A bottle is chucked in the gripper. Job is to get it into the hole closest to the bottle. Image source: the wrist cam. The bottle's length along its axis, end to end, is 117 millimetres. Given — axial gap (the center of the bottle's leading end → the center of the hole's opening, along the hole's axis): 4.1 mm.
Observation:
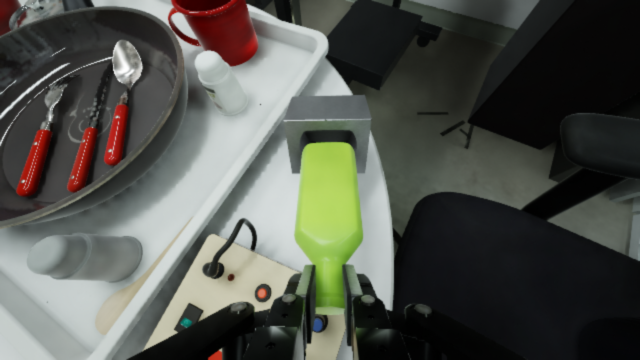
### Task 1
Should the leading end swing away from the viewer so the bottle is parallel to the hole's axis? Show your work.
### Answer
If it were straight, the bottle would be seen about 35° from end-on
It's seen about 43° from end-on
Its rear end leans 43 - 35 = 8° away from the viewer, so its leading end points toward the viewer
So: yes

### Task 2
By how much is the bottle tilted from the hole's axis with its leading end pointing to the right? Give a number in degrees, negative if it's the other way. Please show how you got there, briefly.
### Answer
Leading end at (328, 155)
50 mm back along its center line: (328, 203)
If it were straight, that would be at (327, 197)
The difference has a component of 1.4 px to the right
At about 1.43 px/mm, that's 1.4 / 1.43 = 1.0 mm
Its rear end leans asin(1.0 / 50) = 1° that way, so its leading end points to the left
So: -1

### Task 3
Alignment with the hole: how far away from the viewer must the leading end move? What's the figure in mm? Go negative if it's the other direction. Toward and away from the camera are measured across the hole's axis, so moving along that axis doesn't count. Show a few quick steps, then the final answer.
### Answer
Leading end at (328, 155), hole at (327, 147)
Gap along the axis ≈ 4.1 mm
Pushed straight in, it lands at (328, 152)
Its miss has a component of 5.3 px away from the viewer
Scale that way ≈ 0.97 px/mm
Offset = 5.3 / 0.97 = 5.5 mm
So: -5.5
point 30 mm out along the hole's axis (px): (327, 169)
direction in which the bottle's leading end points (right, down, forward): [0.02, -0.76, 0.65]
